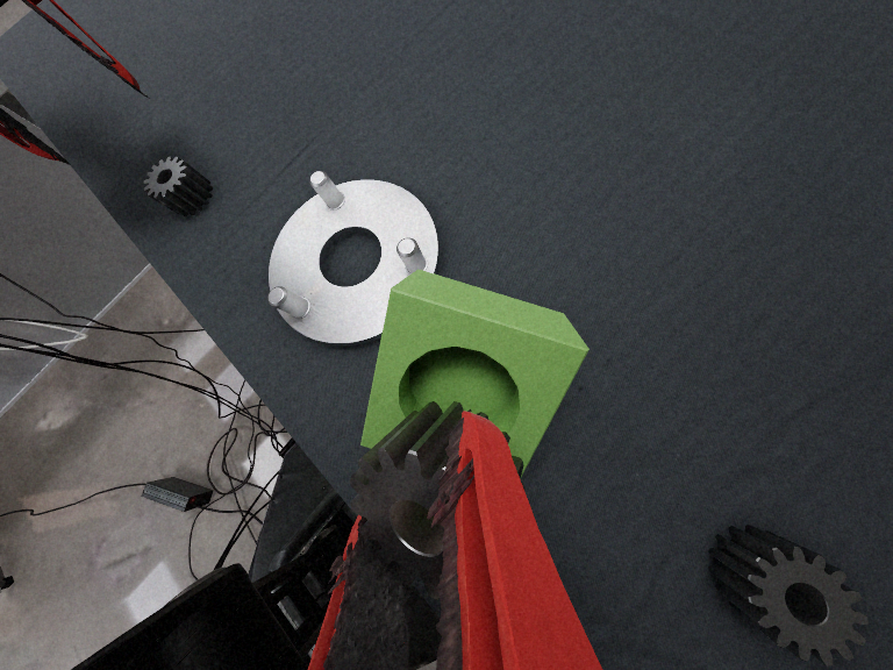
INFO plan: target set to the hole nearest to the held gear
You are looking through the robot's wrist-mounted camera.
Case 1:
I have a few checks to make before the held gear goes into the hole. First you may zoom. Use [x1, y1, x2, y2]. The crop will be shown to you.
[260, 260, 590, 590]
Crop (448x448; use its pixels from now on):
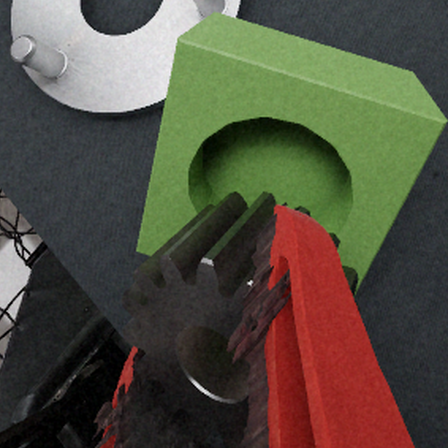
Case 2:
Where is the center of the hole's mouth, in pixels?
[268, 193]
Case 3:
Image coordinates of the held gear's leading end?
[268, 274]
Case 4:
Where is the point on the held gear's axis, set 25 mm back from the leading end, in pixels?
[213, 361]
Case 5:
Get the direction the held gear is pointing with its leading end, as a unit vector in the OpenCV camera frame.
[0.43, -0.24, 0.87]
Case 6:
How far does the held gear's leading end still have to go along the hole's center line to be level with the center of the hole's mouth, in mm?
23.9 mm
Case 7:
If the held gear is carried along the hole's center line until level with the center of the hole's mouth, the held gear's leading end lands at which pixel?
[278, 209]
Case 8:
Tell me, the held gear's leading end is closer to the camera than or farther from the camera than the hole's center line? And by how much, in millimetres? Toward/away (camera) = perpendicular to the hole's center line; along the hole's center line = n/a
Farther, 5.0 mm
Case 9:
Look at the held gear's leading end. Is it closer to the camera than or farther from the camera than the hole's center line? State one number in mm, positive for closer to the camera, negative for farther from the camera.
-5.0
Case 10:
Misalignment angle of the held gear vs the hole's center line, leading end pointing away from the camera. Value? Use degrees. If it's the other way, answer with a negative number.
4
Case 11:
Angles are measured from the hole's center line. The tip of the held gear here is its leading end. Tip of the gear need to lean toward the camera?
Yes
